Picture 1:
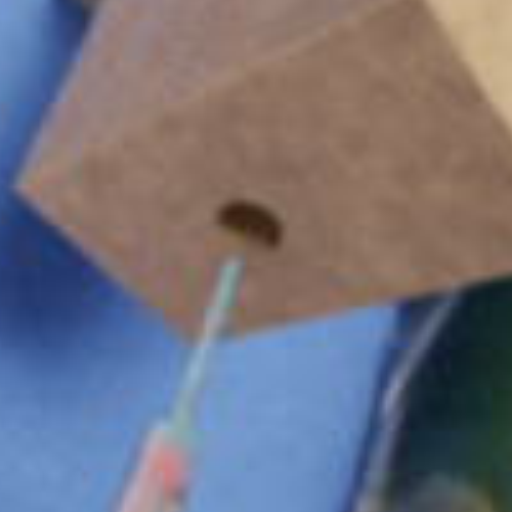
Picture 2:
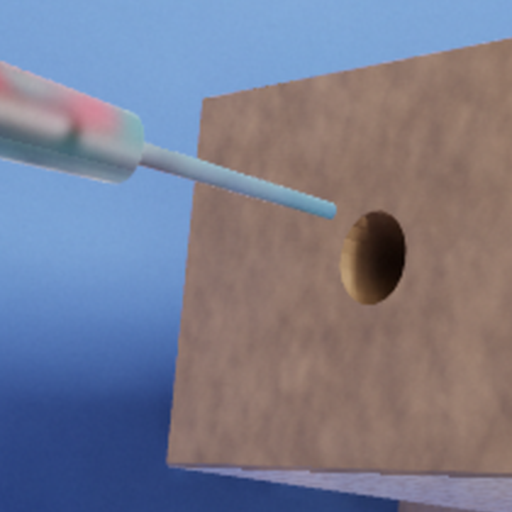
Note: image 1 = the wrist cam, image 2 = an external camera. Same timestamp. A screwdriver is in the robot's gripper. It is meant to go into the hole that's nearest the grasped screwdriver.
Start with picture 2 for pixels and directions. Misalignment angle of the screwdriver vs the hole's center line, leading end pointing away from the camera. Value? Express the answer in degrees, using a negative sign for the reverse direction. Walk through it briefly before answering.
If it were straight, the screwdriver would be seen about 46° from end-on
It's seen about 46° from end-on
Its tail end leans 46 - 46 = 0°
Final answer: 0
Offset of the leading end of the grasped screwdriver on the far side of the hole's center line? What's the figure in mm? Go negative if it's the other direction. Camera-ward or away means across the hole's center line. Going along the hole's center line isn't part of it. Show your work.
Picture 2: leading end at (330, 211), hole at (373, 257)
Picture 1: leading end at (235, 262), hole at (249, 226)
Let g be the gap along the axis, d the offset away from picture 2's camera, and s the offset downward in picture 2
s ≈ -2.4 mm
In picture 2 it looks 3.7 mm out along the axis: 0.7 g + 0.71 d + 0.01 s = 3.7
In picture 1 it looks -0.2 mm across the axis (right is positive): -0.82 d + 0.57 s = -0.2
Solving: g = 6.8 mm, d = -1.4 mm
Final answer: -1.4
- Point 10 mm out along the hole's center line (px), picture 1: (221, 306)
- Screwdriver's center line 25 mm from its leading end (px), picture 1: (152, 494)
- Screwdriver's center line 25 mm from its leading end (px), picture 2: (51, 126)
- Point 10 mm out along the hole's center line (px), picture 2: (275, 231)
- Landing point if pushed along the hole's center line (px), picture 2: (395, 229)
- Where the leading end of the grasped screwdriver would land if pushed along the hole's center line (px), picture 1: (254, 207)
